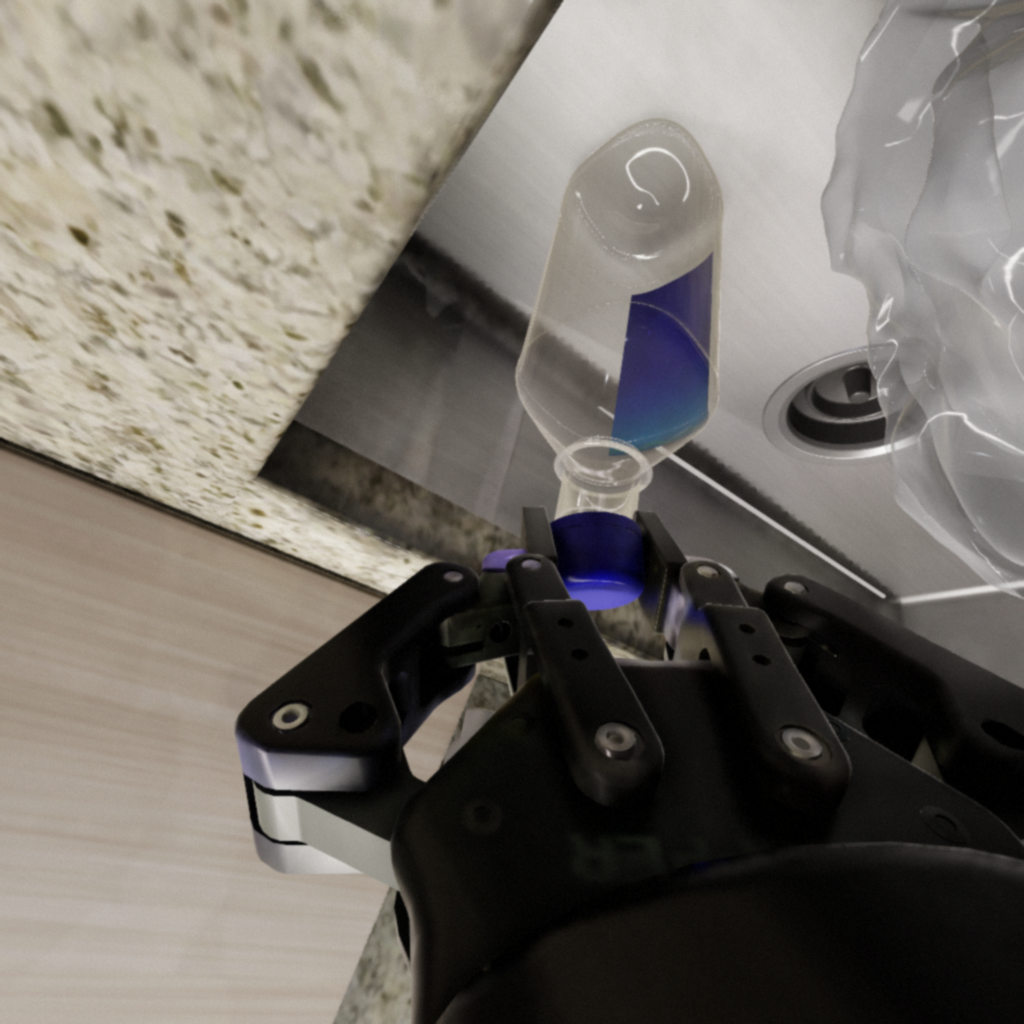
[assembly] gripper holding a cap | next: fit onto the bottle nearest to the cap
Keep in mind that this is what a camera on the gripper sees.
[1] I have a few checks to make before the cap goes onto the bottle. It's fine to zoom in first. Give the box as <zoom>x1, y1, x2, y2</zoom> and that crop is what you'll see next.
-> <zoom>500, 460, 680, 640</zoom>
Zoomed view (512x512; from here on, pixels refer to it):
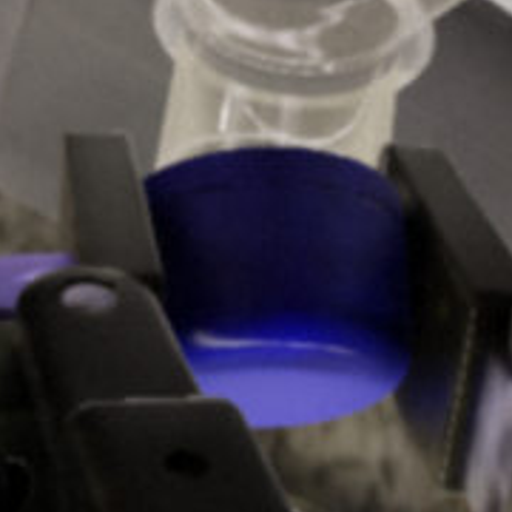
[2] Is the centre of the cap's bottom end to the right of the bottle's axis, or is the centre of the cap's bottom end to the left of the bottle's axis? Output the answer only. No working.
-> left
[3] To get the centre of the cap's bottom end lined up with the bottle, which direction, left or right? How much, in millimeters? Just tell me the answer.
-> right, 1 mm
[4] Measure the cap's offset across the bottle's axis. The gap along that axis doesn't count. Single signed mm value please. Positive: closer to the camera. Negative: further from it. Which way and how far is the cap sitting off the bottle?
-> 3
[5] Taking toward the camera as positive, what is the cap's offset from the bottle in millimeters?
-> 3 mm
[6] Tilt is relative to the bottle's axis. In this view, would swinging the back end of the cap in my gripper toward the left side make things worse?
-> No
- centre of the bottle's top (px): [267, 188]
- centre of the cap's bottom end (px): [257, 213]
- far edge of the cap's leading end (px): [249, 271]
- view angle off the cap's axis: 63 degrees
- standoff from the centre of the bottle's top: 5 mm
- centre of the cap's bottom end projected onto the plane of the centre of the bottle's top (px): [263, 173]
